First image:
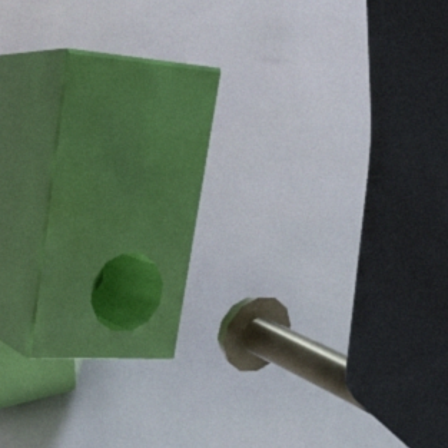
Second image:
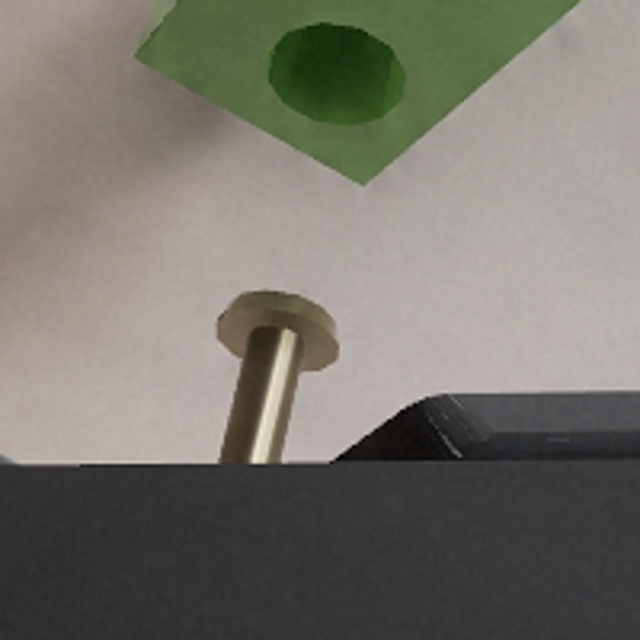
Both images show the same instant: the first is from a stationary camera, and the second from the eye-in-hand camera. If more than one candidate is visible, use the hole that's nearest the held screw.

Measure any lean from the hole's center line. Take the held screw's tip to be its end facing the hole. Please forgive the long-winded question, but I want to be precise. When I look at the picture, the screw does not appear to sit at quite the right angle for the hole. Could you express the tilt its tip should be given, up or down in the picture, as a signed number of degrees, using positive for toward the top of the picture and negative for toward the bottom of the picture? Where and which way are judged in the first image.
-4°
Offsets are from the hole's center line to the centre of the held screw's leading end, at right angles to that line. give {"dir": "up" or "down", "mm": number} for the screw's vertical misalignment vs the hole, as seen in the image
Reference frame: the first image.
{"dir": "up", "mm": 1.2}
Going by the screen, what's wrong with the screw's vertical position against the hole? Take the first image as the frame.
It's high
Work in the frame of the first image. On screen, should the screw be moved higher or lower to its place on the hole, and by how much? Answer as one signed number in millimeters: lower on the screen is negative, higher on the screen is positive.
-1.2 mm
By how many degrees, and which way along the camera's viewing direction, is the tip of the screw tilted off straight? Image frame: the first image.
3° toward the camera
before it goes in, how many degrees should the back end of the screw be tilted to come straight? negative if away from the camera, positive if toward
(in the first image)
+3°
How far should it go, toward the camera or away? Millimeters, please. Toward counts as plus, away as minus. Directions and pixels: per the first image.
-1.1 mm
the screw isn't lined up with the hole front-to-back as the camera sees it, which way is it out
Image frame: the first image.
forward, toward the camera
